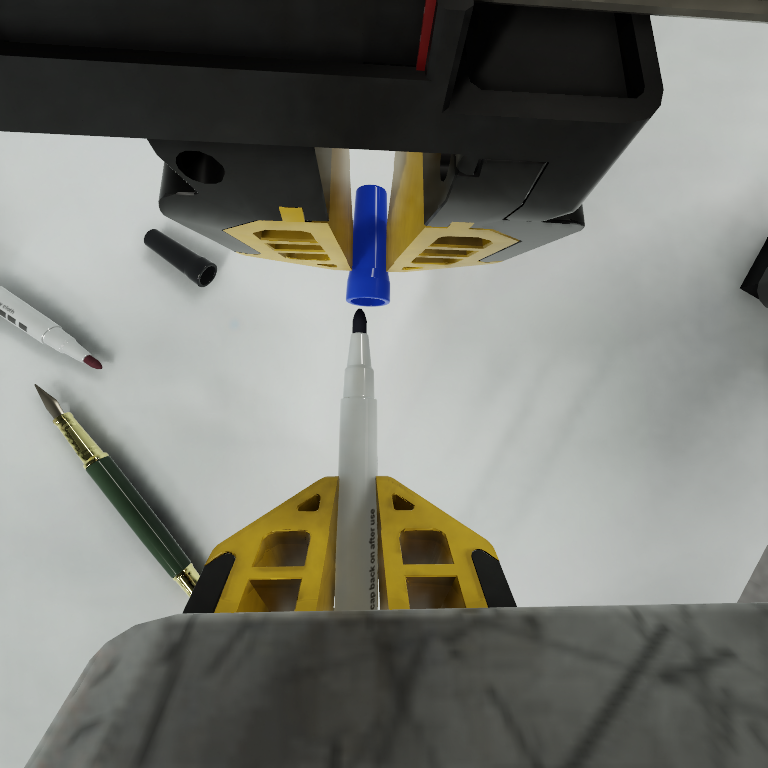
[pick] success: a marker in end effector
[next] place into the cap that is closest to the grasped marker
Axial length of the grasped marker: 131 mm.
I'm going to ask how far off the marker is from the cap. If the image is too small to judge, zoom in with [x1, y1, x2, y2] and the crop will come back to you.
[310, 270, 430, 390]
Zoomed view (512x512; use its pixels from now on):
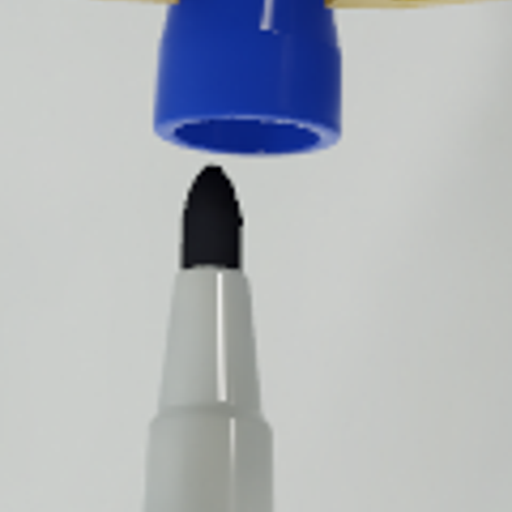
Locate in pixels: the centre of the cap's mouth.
[247, 137]
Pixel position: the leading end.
[212, 166]
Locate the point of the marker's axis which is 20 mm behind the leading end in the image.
[209, 429]
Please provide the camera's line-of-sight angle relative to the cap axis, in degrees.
77°
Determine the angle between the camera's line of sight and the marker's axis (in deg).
70°
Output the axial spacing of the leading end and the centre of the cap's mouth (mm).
2 mm
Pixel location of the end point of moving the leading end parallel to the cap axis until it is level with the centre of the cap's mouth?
[213, 142]
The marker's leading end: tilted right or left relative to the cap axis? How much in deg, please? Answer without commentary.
left, 1°
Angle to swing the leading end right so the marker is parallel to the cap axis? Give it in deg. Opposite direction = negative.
1
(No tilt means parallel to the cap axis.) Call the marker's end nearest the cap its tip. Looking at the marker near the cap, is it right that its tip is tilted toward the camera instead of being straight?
No
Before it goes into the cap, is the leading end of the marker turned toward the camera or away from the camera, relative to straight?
away
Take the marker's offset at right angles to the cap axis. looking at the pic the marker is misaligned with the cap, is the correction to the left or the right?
to the right
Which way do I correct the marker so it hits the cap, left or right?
right
